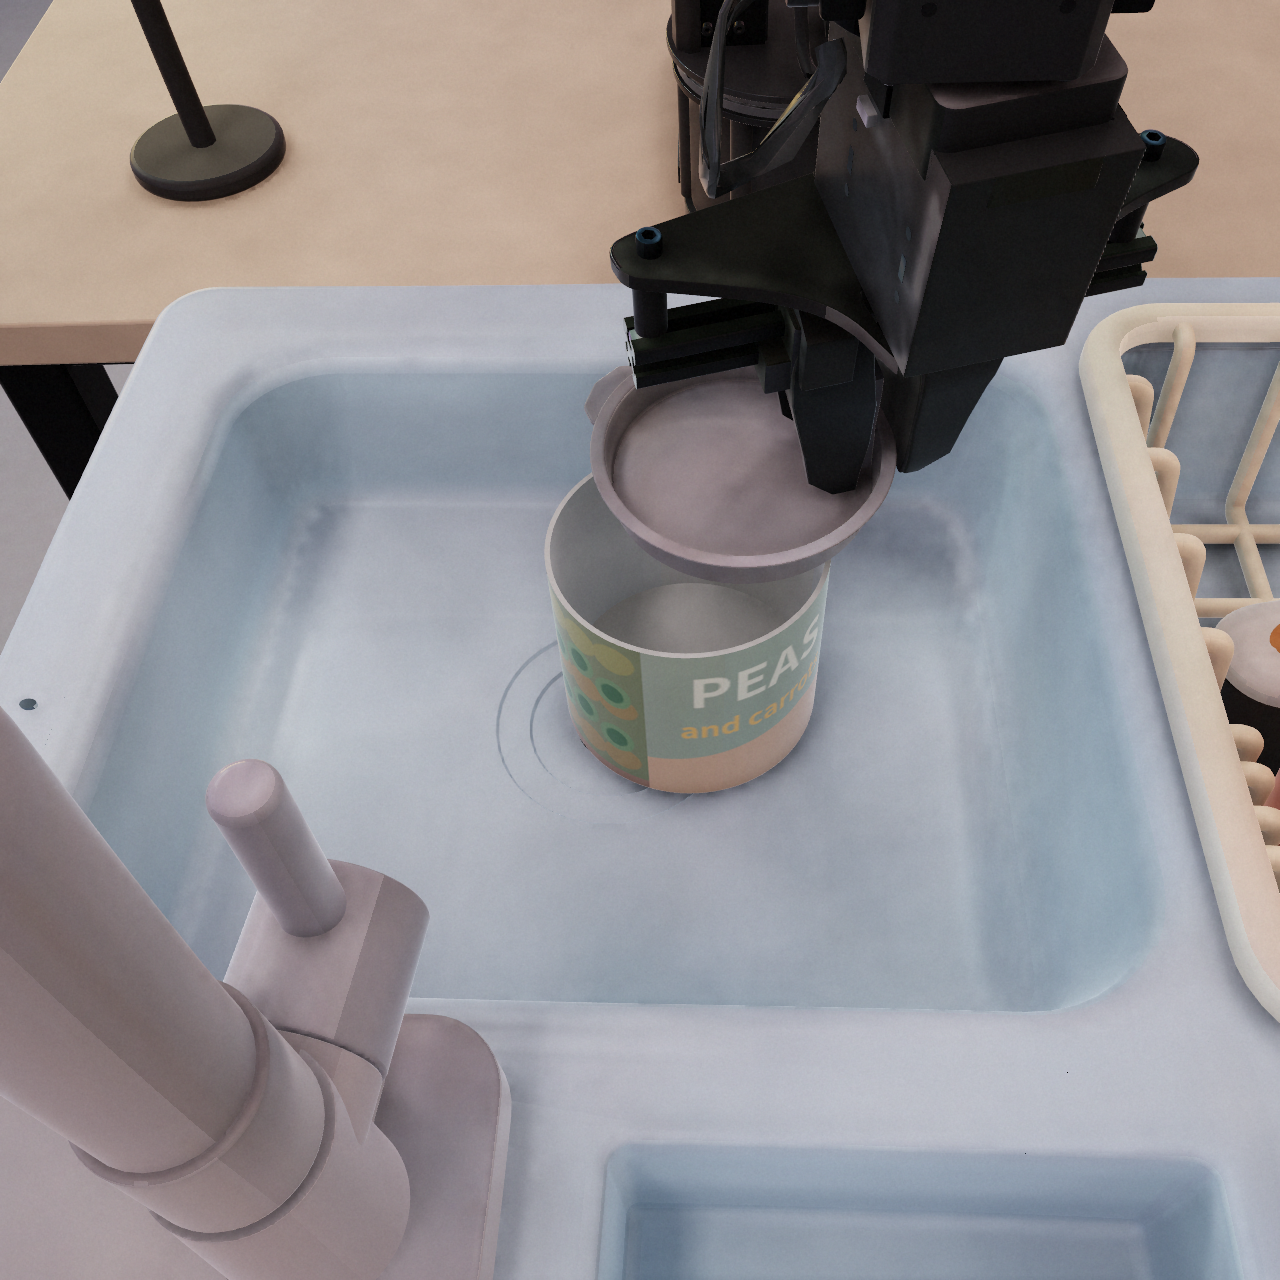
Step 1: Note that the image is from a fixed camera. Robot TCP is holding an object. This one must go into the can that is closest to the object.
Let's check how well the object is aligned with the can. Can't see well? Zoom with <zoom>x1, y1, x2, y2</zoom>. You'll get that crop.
<zoom>440, 210, 1030, 800</zoom>
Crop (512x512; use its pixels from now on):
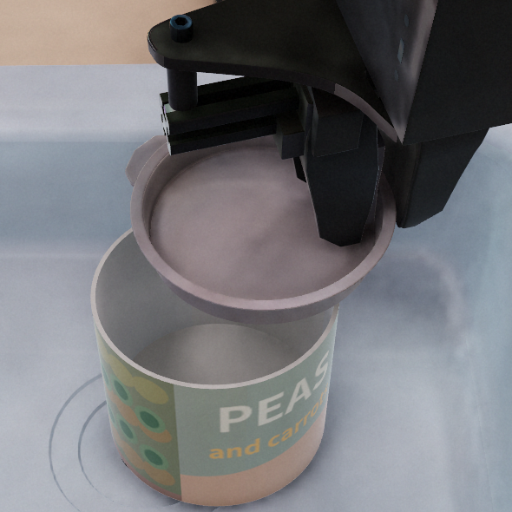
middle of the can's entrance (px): (214, 289)
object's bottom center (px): (261, 232)
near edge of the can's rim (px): (212, 385)
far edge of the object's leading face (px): (260, 149)
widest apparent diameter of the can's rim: 240 px
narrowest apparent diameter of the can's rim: 179 px
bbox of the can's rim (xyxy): [94, 205, 334, 385]
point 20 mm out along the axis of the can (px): (213, 232)
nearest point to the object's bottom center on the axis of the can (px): (214, 279)
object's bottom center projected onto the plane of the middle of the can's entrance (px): (260, 241)

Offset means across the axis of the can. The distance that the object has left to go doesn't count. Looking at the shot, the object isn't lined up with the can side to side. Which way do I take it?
Left

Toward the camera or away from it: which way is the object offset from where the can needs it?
Away

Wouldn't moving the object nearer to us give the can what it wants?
Yes

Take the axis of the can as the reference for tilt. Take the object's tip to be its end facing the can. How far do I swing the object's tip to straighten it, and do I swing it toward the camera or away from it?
4°, toward the camera

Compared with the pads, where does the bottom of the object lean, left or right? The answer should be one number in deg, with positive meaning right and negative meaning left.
-1
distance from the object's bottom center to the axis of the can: 20 mm
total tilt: 4°
